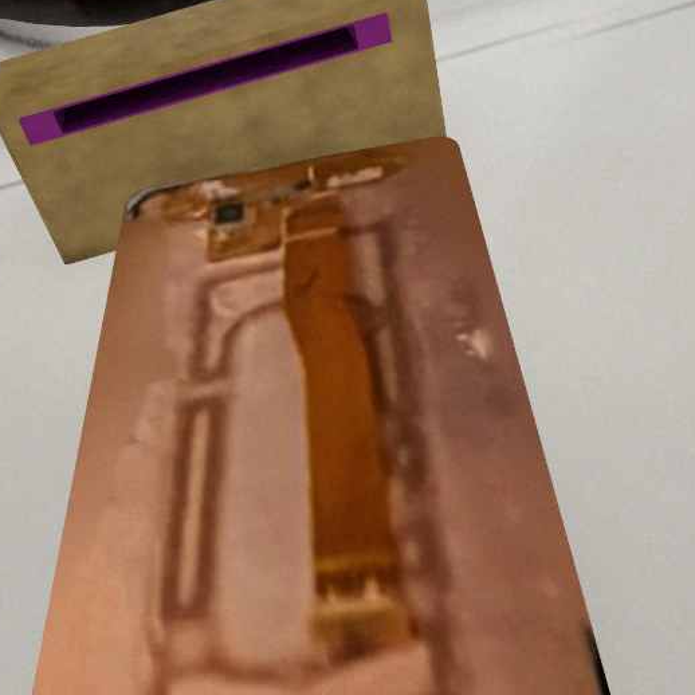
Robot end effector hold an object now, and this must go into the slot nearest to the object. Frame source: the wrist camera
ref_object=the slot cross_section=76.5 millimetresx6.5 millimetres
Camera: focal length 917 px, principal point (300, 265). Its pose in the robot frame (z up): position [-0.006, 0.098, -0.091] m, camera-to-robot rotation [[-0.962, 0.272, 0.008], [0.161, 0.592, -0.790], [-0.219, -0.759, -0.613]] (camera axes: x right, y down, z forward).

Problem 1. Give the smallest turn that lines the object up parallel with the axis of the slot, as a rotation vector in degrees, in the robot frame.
[3, 0, 9]
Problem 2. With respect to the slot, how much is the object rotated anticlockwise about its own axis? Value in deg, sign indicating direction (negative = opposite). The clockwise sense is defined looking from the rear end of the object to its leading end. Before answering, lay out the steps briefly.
Across its leading end, its midline runs from (138, 193) to (446, 139)
Matched to the slot, that would run from (139, 196) to (446, 136)
So it's rolled about 1° clockwise
Final answer: -1
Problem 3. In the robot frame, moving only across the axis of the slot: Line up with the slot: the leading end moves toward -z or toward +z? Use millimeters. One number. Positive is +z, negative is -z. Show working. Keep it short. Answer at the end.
Move to the right ≈ -13.4 mm, along [-1.00, -0.01, -0.03]
Move further from the camera ≈ -7.0 mm, along [0.03, 0.00, -1.00]
z: -13.4 × -0.03 + -7.0 × -1.0 = 7.4 mm
Final answer: 7.4
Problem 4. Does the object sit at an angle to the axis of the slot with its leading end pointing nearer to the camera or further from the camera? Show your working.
If it were straight, the object would be seen about 32° from end-on
It's seen about 35° from end-on
Its rear end leans 35 - 32 = 3° further from the camera, so its leading end points nearer to the camera
Final answer: nearer
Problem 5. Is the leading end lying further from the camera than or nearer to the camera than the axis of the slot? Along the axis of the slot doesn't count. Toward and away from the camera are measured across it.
further
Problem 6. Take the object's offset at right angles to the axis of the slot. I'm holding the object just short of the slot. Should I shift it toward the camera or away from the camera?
I should shift it toward the camera.
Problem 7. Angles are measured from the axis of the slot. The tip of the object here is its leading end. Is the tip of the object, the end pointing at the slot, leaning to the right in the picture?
Yes
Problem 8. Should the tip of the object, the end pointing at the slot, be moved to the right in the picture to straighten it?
No
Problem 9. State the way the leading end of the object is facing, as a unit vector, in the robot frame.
[-0.15, -0.99, 0.05]
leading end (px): (289, 167)
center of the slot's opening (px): (206, 79)
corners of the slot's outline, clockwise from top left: (52, 111), (353, 24), (358, 48), (62, 133)
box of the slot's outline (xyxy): [52, 24, 358, 133]
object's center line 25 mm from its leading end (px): (291, 240)
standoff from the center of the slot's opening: 37.7 mm
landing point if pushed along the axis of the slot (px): (265, 91)
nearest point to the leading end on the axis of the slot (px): (222, 155)
